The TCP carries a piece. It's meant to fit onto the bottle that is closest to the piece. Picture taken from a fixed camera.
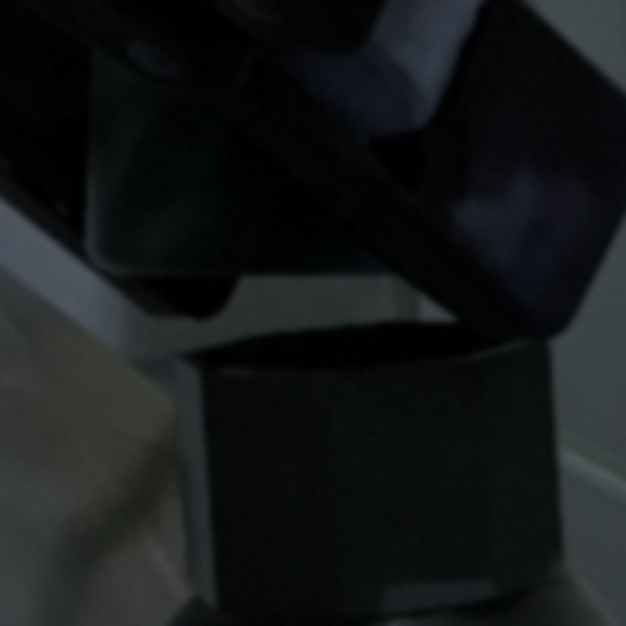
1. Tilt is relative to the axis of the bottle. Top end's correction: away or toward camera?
toward
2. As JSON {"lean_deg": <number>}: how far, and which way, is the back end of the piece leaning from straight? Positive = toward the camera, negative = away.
{"lean_deg": -5.5}
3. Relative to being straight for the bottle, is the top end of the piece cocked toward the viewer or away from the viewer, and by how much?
Away from the viewer, 5.5°
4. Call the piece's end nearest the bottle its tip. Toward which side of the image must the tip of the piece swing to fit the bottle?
Right
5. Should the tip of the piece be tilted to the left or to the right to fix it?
The tip should be tilted to the right.
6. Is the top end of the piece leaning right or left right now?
Right
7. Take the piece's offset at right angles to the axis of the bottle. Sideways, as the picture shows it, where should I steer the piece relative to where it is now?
Further right
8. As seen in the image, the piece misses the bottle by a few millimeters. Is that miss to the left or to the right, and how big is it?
To the left, 3 mm
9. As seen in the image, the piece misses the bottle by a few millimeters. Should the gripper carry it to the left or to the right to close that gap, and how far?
To the right, 3 mm
